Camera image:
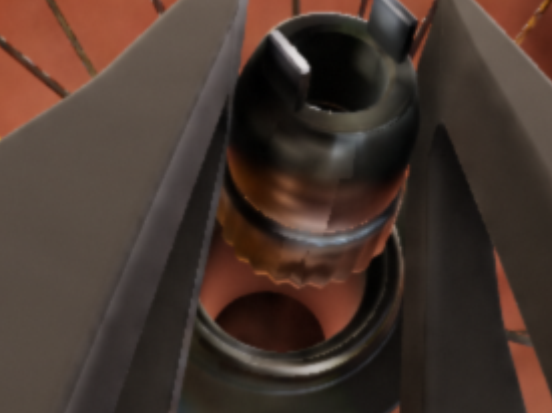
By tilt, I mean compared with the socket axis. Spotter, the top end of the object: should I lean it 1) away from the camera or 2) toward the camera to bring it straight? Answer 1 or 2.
2
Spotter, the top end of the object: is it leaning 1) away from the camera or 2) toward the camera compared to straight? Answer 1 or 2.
1
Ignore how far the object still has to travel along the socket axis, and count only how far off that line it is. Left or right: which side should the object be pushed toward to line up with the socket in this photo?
left
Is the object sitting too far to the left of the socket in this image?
No
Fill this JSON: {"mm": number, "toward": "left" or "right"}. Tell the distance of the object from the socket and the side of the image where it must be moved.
{"mm": 1.7, "toward": "left"}
